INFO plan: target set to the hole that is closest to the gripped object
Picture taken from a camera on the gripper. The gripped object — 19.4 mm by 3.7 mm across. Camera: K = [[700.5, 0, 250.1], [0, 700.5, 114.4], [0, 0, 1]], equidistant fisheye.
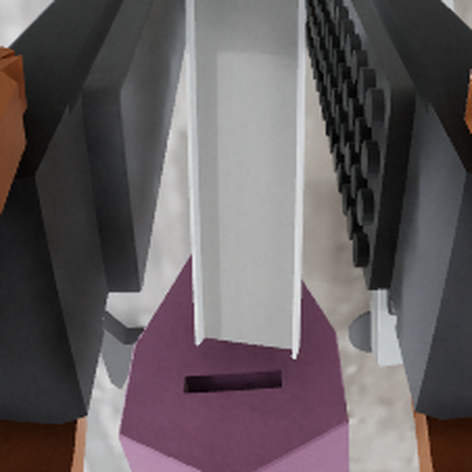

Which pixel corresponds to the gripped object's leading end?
(247, 346)
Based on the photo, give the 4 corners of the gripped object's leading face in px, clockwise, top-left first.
(201, 334), (299, 347), (295, 358), (195, 344)
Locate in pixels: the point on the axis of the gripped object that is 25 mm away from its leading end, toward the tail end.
(246, 228)
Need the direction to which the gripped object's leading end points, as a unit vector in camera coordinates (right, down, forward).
[0.00, 0.96, 0.26]
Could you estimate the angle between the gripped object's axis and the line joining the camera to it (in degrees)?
56
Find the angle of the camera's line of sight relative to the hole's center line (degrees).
43
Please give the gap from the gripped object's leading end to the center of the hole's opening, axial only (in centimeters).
1.6
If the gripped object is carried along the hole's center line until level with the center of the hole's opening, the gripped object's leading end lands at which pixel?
(255, 398)
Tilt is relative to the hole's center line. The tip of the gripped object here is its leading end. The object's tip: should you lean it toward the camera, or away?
away
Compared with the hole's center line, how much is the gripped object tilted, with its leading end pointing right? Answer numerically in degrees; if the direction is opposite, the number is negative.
-7
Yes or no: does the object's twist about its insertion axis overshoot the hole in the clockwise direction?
Yes
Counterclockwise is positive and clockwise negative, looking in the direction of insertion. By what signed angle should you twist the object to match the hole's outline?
+14°
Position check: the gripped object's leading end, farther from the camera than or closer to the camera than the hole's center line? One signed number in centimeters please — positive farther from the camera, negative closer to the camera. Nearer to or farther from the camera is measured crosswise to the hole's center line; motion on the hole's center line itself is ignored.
-0.6
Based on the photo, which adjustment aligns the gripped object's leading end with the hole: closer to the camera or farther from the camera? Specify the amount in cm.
0.6 cm farther
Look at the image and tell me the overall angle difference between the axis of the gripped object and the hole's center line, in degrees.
12
